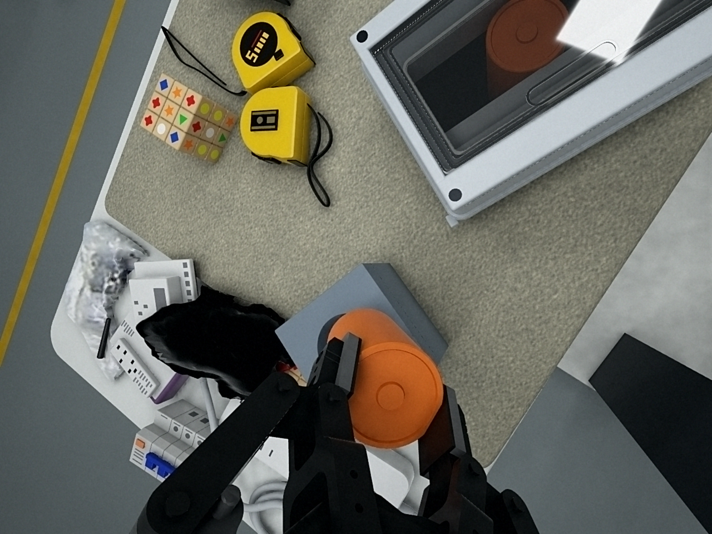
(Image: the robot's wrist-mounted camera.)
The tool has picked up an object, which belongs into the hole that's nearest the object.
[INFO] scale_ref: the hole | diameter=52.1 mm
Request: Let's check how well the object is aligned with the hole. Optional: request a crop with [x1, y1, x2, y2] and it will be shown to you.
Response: [210, 214, 530, 534]
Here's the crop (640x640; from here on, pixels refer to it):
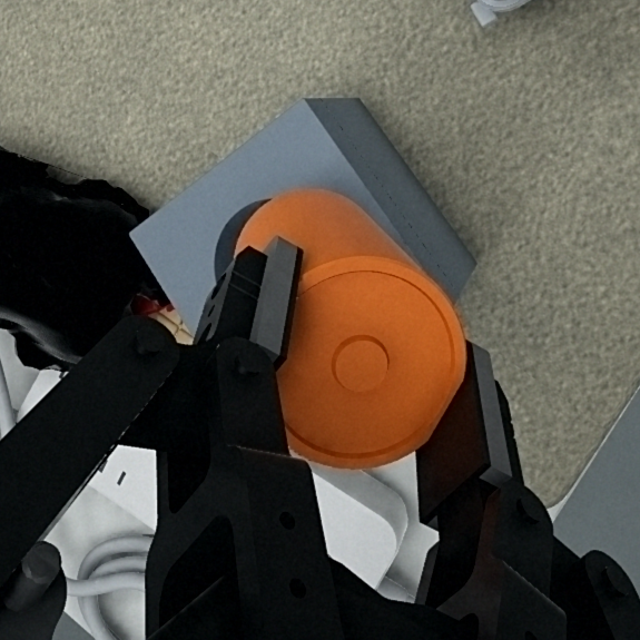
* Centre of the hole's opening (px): (278,269)
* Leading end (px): (308,262)
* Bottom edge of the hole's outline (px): (278,340)
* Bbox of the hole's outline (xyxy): [214, 199, 347, 340]
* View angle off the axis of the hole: 24°
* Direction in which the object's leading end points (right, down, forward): [-0.12, -0.08, 0.99]
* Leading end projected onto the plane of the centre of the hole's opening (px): (337,244)
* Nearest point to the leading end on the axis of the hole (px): (244,290)

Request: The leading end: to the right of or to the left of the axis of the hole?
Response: Right

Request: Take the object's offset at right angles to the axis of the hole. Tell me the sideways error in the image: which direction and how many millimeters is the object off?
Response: Right, 22.5 mm

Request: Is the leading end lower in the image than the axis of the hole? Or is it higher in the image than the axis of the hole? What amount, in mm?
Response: Higher, 10.9 mm

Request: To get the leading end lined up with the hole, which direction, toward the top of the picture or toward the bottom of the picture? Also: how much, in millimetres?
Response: Down, 10.9 mm

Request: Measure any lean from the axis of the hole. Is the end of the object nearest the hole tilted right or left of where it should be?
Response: left

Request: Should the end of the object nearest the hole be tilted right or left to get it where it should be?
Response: right

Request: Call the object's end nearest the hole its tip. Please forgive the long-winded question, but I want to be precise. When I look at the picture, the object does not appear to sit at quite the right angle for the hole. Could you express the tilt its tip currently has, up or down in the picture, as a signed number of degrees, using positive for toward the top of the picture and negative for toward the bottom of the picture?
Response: +4°
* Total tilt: 27°
